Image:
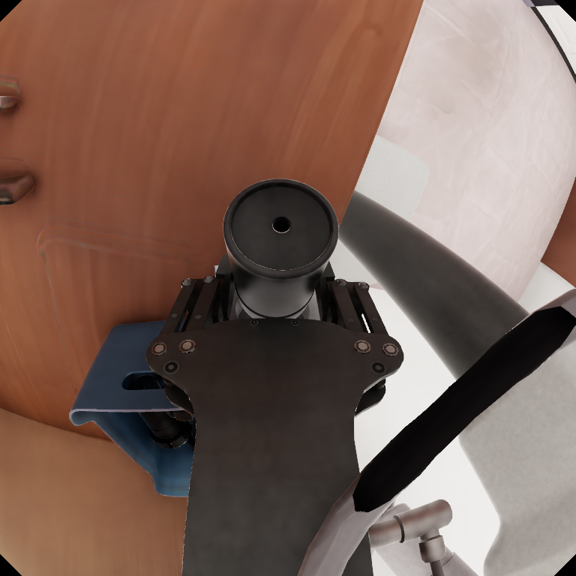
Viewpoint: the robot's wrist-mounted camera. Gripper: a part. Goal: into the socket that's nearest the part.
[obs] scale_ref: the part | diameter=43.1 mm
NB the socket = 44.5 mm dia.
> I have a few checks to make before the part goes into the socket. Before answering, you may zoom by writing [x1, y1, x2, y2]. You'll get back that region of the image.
[100, 130, 420, 450]
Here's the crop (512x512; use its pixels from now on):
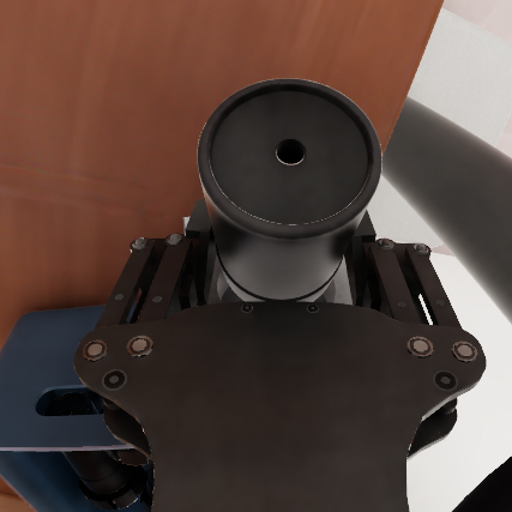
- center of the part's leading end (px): (278, 254)
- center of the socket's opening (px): (276, 284)
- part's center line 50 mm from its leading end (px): (285, 197)
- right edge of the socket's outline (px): (335, 290)
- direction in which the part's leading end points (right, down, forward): [-0.08, 0.30, 0.95]
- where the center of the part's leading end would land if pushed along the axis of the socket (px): (277, 271)
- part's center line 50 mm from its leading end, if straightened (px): (290, 137)
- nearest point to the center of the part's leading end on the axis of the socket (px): (278, 268)
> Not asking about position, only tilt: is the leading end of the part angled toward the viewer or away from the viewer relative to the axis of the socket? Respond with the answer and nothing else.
away
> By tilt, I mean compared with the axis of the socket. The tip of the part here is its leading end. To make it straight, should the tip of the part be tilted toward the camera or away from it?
The tip should be tilted 26.3° toward the camera.
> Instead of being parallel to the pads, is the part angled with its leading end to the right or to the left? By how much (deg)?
left, 0.5°
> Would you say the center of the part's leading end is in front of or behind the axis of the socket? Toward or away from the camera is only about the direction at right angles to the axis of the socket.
behind
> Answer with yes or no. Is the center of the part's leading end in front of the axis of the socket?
no
